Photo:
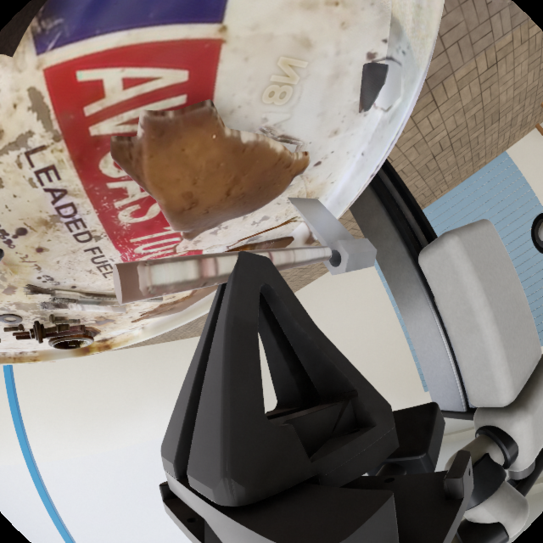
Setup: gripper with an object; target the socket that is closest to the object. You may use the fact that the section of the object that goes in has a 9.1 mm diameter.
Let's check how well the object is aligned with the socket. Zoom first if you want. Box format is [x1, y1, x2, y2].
[270, 200, 370, 300]
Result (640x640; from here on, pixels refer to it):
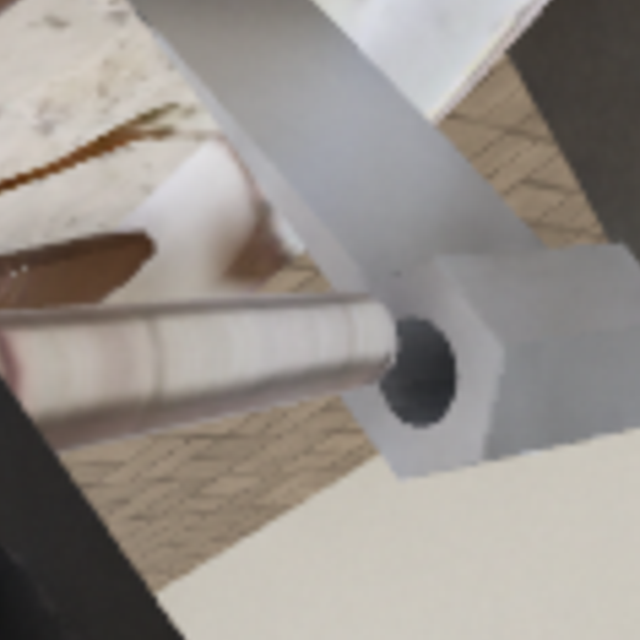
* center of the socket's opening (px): [415, 372]
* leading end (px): [359, 338]
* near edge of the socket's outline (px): [457, 366]
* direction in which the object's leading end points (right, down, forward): [0.69, -0.13, 0.71]
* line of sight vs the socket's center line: 44°
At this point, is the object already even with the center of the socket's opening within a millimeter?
no
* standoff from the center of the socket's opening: 4.5 mm
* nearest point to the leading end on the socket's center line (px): [380, 377]
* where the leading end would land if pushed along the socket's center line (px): [394, 334]
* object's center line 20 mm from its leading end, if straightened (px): [183, 361]
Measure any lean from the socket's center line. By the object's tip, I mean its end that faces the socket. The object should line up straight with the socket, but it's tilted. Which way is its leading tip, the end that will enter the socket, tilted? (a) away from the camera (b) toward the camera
a
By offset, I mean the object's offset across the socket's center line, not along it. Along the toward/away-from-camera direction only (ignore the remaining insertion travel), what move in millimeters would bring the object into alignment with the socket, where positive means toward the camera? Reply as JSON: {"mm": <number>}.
{"mm": 2.0}
